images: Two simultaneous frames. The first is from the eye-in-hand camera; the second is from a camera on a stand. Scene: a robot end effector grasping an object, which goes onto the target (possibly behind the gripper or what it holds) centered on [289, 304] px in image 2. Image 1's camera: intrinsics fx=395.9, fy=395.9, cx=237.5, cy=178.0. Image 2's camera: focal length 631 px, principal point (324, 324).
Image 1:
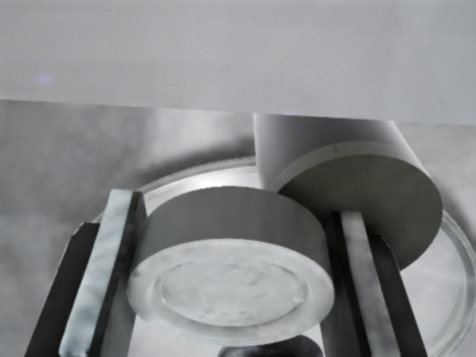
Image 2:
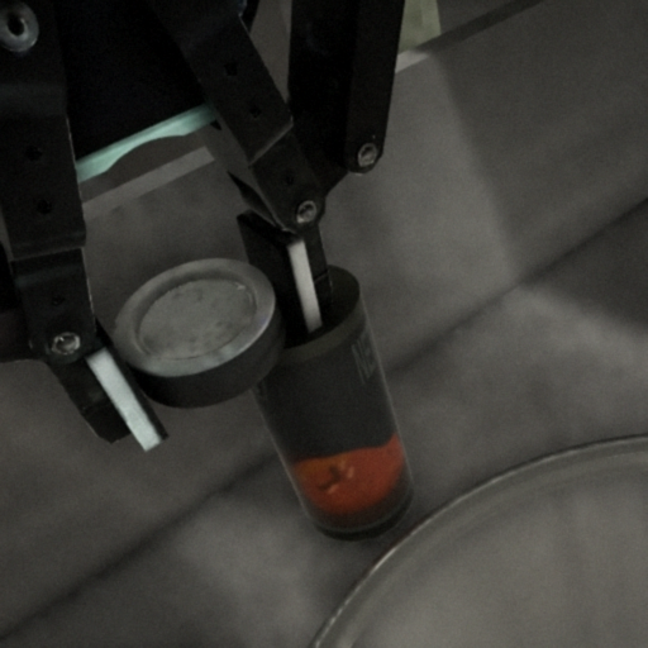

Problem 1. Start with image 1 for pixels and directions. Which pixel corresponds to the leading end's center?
(232, 250)
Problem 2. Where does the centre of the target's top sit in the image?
(349, 230)
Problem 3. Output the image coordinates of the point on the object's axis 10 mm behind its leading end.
(231, 291)
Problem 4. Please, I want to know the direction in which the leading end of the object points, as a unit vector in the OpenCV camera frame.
[0.01, -0.70, 0.71]
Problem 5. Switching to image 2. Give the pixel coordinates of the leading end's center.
(208, 345)
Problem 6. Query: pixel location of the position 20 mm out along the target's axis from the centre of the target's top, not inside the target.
(268, 243)
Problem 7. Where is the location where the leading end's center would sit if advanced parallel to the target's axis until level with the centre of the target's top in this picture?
(214, 357)
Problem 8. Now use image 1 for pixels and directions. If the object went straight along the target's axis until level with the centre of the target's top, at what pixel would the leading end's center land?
(232, 236)
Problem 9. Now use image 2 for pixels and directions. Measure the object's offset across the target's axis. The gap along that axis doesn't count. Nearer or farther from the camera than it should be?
nearer
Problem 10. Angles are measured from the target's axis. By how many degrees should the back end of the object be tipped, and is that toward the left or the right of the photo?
2.0°, toward the left.
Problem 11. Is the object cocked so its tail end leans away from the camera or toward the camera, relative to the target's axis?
toward
